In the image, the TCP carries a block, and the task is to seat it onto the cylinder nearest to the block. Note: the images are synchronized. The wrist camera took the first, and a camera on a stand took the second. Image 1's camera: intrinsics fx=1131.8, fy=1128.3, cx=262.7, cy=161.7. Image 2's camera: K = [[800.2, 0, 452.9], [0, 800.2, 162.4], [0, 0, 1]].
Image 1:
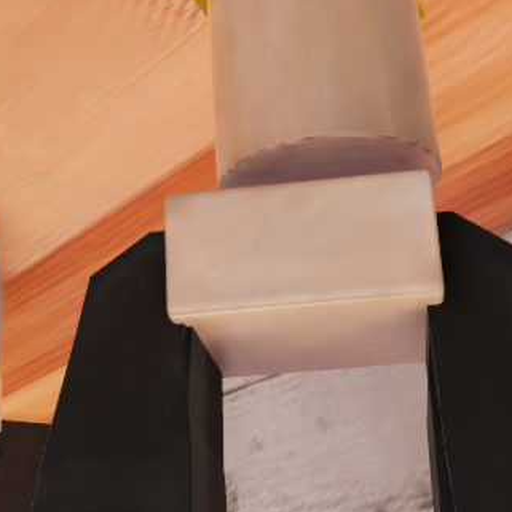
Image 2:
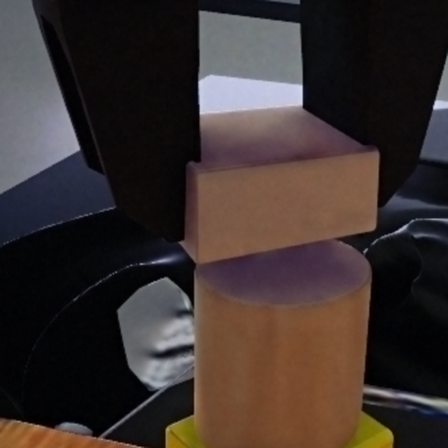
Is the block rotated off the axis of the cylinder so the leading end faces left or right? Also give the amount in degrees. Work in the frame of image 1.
right, 1°
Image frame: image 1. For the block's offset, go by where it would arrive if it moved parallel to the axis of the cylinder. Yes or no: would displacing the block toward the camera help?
No
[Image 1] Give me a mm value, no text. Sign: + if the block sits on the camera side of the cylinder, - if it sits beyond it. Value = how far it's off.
5
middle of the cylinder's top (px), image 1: (329, 186)
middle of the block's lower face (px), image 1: (307, 225)
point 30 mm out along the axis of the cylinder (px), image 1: (354, 417)
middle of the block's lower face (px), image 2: (256, 215)
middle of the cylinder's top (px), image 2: (285, 264)
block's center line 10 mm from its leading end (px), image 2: (257, 158)
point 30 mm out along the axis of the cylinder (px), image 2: (292, 90)
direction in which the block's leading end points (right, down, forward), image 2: [-0.08, 0.94, 0.32]
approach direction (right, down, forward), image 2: [-0.10, 0.95, 0.30]
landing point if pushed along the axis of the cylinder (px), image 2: (255, 254)
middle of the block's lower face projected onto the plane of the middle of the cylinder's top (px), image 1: (302, 171)
